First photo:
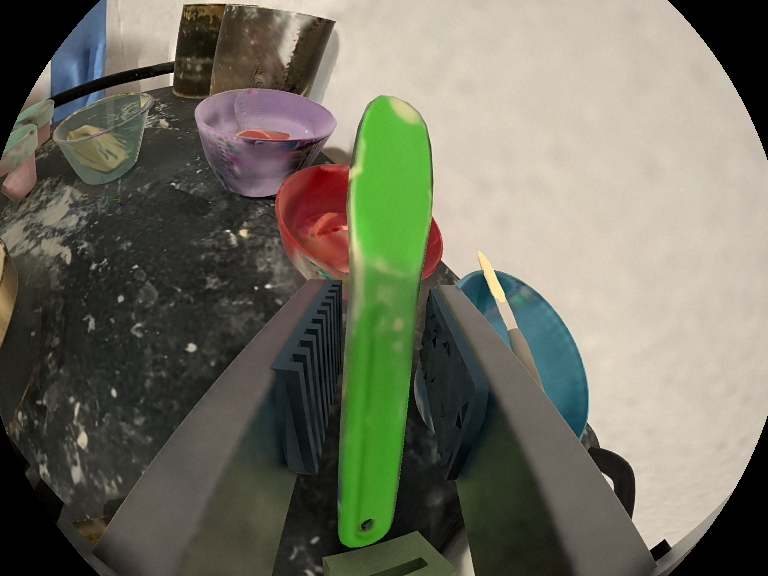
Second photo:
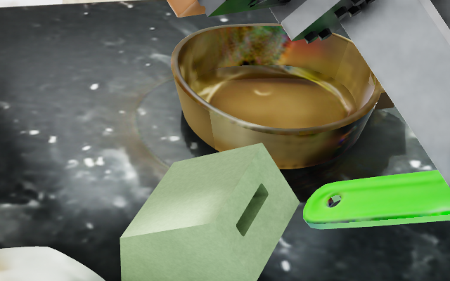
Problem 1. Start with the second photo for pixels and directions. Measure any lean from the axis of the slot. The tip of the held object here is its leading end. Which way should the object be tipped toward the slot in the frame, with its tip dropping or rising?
dropping

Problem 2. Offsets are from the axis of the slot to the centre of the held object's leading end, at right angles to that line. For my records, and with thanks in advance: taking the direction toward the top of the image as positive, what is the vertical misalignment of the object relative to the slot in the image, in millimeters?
-2 mm

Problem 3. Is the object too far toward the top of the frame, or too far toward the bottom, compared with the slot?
Too far toward the bottom

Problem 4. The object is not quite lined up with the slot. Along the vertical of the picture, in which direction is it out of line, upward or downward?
Downward

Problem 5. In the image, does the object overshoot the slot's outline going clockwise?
No.

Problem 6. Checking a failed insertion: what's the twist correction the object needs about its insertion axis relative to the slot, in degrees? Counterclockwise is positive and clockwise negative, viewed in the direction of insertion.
-5°

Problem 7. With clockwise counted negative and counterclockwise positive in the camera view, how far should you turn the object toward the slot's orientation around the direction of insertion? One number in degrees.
-5°

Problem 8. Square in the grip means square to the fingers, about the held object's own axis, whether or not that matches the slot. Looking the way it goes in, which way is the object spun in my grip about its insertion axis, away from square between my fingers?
Counterclockwise

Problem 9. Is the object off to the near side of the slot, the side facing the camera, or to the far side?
far
